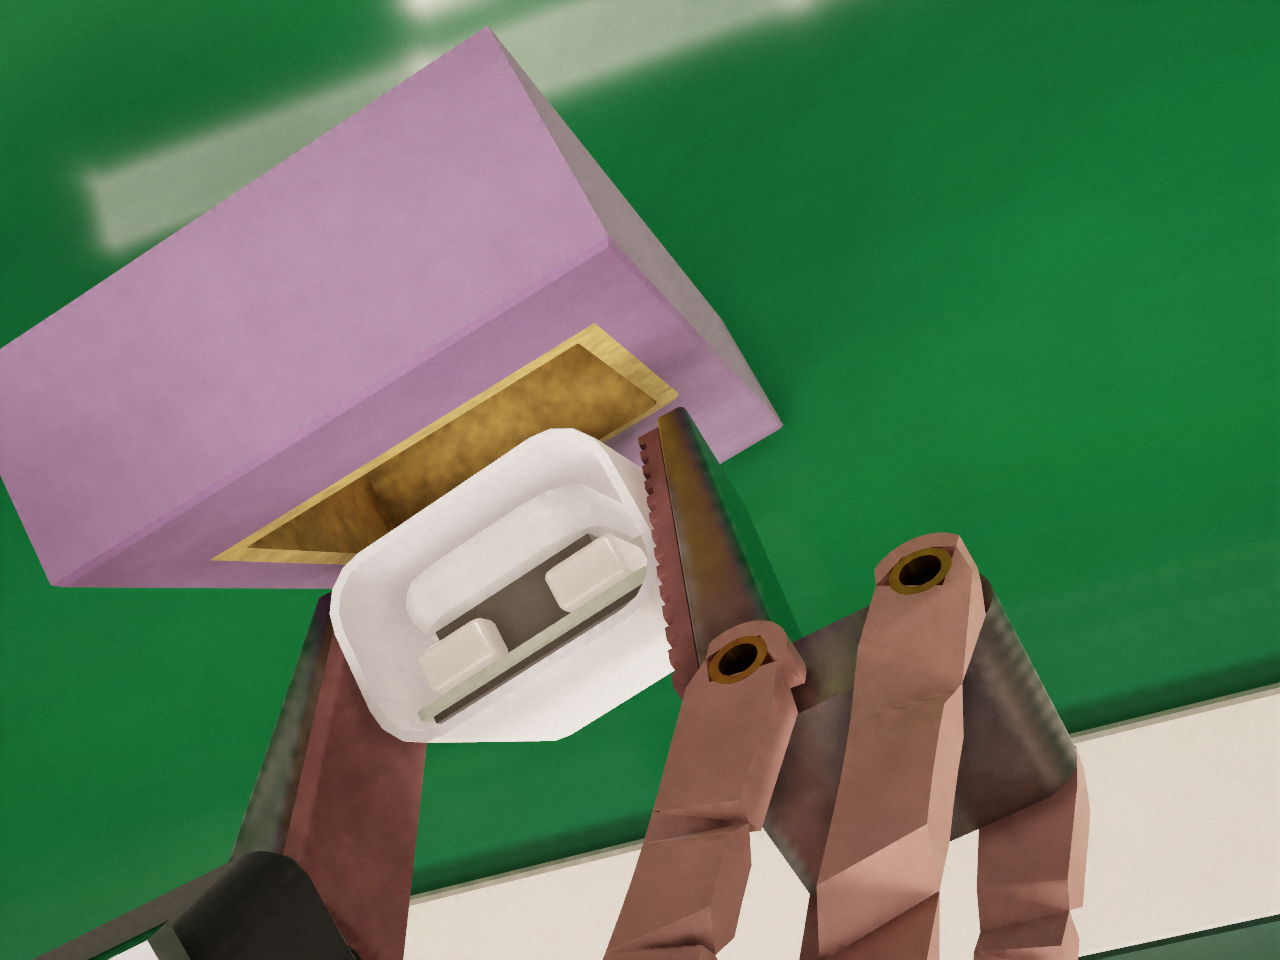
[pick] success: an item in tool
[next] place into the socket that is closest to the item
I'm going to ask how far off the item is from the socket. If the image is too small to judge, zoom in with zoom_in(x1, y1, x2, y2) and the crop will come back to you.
zoom_in(10, 220, 750, 960)
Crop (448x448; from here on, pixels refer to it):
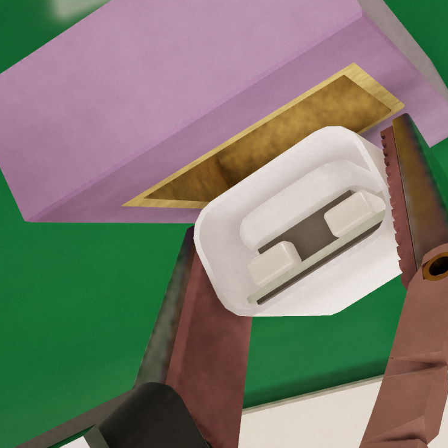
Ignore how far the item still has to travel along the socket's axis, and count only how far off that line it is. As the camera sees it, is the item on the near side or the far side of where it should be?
the far side
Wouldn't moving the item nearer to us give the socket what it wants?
Yes
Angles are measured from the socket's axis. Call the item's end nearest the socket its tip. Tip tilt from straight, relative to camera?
8.8° away from the camera.
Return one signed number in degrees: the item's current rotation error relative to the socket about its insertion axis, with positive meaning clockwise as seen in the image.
-2.4
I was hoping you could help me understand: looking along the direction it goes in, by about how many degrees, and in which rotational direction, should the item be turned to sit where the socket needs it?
2.4° clockwise
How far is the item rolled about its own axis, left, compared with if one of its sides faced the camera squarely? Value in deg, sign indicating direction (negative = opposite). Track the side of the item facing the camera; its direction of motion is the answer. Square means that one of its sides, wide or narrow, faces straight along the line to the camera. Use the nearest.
16.7
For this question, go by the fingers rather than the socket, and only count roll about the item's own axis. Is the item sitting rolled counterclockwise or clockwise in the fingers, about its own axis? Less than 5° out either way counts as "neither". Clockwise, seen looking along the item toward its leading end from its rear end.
neither
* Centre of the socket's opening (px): [283, 149]
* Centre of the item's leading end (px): [304, 183]
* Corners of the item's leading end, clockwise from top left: [195, 211], [330, 120], [395, 159], [284, 232]
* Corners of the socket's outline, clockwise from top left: [143, 198], [343, 74], [395, 110], [238, 204]
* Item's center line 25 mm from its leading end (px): [351, 273]
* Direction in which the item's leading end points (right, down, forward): [-0.47, -0.82, 0.33]
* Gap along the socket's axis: 7 mm
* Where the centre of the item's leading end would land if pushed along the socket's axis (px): [291, 158]
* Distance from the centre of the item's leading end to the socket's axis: 12 mm
